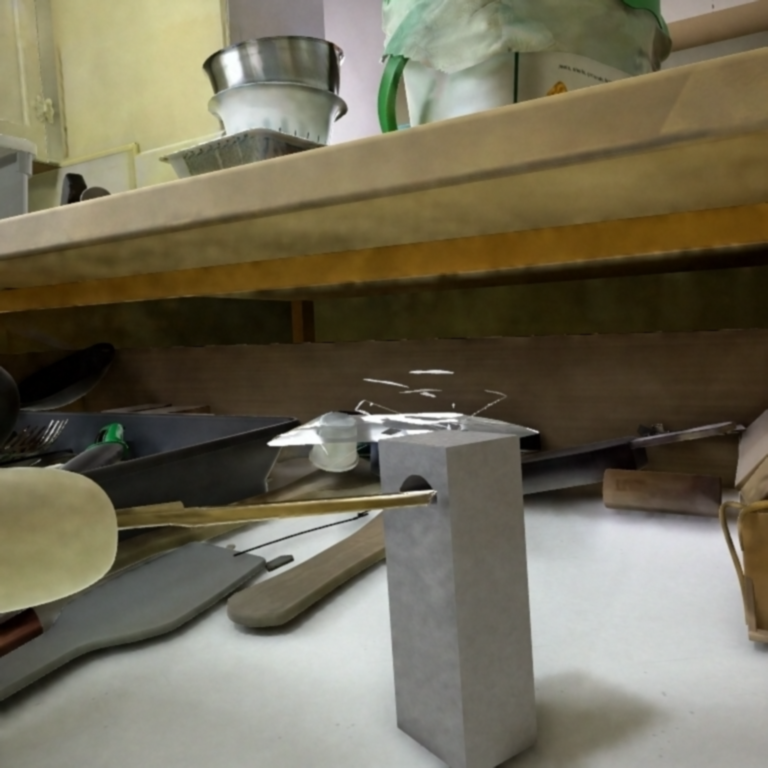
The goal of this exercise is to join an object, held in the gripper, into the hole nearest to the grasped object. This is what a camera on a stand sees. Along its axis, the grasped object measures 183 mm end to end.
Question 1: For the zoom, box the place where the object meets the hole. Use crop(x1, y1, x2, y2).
crop(290, 360, 550, 620)
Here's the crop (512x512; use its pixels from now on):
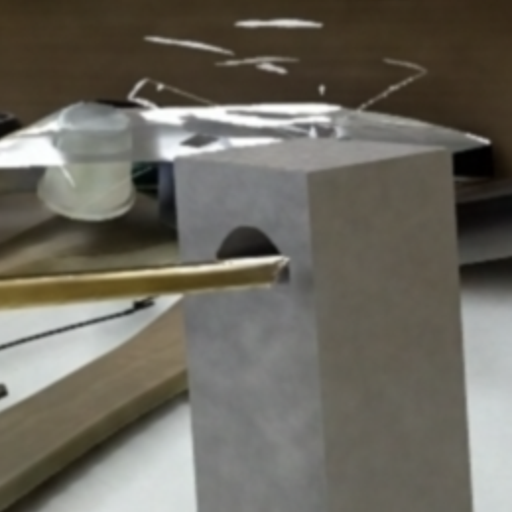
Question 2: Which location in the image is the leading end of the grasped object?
(286, 259)
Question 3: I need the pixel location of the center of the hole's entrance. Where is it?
(250, 256)
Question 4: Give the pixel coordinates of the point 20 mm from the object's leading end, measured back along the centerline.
(144, 279)
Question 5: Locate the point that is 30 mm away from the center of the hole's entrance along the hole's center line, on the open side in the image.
(26, 304)
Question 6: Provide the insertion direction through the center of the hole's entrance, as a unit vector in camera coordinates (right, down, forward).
[0.82, -0.07, 0.56]
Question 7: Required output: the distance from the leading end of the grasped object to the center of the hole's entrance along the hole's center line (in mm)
1.1 mm
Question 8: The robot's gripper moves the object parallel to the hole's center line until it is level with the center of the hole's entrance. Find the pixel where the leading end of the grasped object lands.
(294, 257)
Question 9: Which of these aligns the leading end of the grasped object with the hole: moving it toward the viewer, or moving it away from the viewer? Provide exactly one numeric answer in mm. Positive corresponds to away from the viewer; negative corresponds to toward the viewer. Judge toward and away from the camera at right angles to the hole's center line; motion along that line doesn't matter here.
8.2
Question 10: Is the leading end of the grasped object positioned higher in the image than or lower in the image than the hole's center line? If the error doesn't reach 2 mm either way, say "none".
none
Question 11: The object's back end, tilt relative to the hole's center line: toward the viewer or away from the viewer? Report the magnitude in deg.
toward, 5 deg
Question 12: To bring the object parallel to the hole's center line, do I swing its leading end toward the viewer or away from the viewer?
toward
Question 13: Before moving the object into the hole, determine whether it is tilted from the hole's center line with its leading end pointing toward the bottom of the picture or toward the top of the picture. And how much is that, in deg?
down, 3 deg
